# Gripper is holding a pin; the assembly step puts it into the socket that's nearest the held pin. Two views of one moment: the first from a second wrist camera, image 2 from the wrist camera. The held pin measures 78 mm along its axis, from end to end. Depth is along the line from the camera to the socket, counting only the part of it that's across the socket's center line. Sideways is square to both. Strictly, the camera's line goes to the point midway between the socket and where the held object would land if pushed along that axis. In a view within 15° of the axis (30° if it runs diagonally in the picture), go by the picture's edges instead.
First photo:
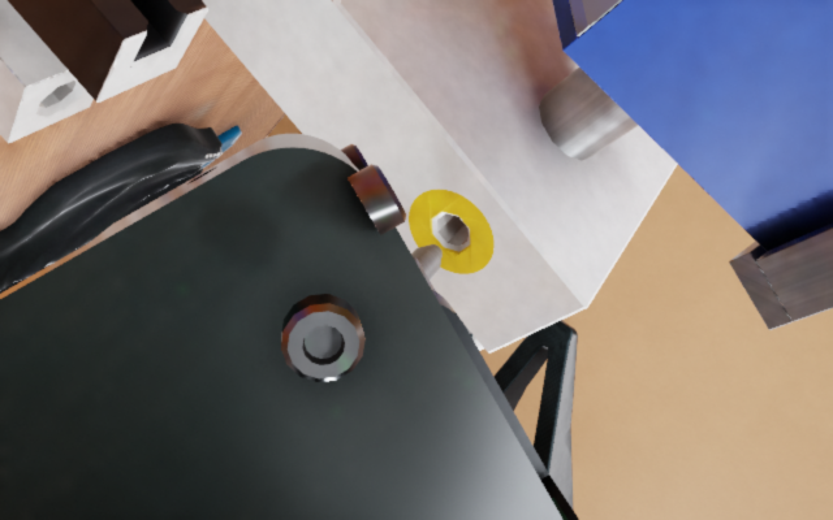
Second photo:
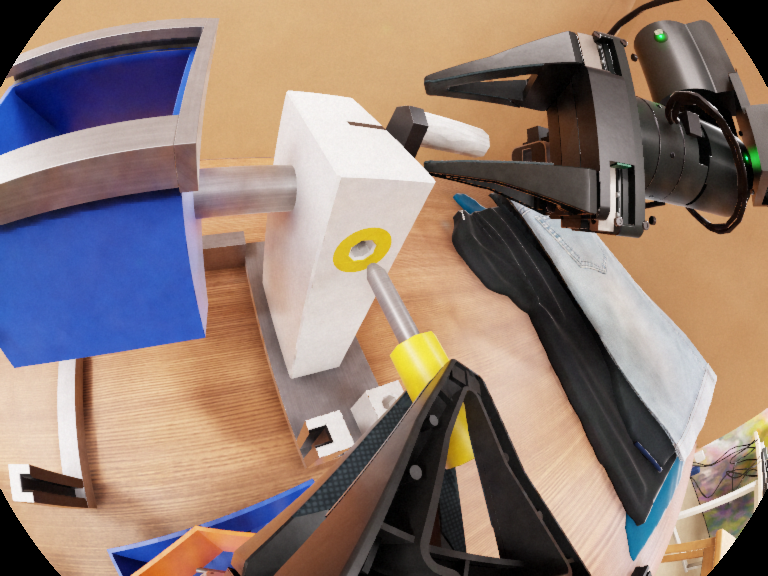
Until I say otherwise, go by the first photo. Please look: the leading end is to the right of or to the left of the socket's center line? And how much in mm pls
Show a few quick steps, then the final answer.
Leading end at (435, 250), socket at (450, 232)
Gap along the axis ≈ 8.7 mm
Pushed straight in, it lands at (452, 234)
Its miss has a component of 2.0 px to the right
Scale that way ≈ 3.74 px/mm
Offset = 2.0 / 3.74 = 0.5 mm
Final answer: 0.5 mm right
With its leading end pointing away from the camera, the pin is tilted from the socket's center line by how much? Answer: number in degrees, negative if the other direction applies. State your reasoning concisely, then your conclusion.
If it were straight, the pin would be seen about 46° from end-on
It's seen about 44° from end-on
Its rear end leans 46 - 44 = 2° nearer to the camera, so its leading end points further from the camera
Final answer: 2
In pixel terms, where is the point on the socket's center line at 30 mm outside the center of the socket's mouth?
(389, 294)
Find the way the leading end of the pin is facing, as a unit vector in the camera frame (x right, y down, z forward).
[0.49, -0.52, 0.70]
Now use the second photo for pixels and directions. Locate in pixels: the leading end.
(371, 265)
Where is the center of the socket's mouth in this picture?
(362, 251)
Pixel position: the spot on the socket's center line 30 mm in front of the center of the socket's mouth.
(395, 310)
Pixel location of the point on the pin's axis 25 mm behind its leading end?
(398, 317)
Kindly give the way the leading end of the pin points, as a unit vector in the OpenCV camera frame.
[-0.40, -0.77, 0.50]
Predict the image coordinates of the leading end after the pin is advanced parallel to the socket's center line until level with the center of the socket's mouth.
(362, 250)
